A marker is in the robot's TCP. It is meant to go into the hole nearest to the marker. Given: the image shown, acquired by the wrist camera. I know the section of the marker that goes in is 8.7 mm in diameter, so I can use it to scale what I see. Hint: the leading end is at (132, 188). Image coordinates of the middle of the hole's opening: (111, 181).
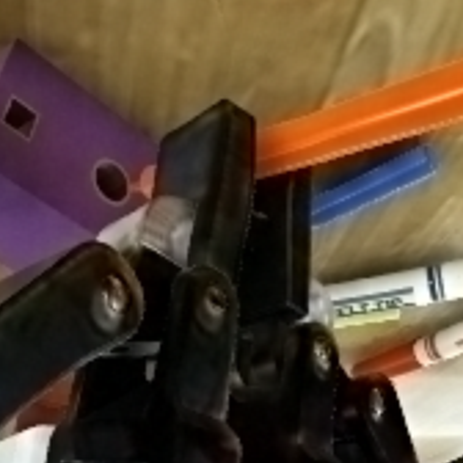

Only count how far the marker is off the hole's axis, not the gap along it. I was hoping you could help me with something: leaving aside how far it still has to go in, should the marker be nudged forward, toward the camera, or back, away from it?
back
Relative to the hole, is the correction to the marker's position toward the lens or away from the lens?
Away from the lens
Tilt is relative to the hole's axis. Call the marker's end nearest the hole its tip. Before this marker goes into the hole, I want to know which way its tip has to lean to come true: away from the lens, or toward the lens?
Toward the lens
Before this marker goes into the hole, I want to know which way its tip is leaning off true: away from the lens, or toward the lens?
Away from the lens
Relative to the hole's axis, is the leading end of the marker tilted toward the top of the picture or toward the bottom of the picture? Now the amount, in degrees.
6 deg up
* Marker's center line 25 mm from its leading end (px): (193, 171)
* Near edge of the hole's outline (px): (98, 188)
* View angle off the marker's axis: 35 deg
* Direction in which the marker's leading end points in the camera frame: [-0.65, 0.29, 0.70]
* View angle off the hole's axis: 46 deg
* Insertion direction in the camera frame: [-0.73, 0.44, 0.52]
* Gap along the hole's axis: 8.4 mm
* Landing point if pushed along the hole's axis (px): (111, 199)
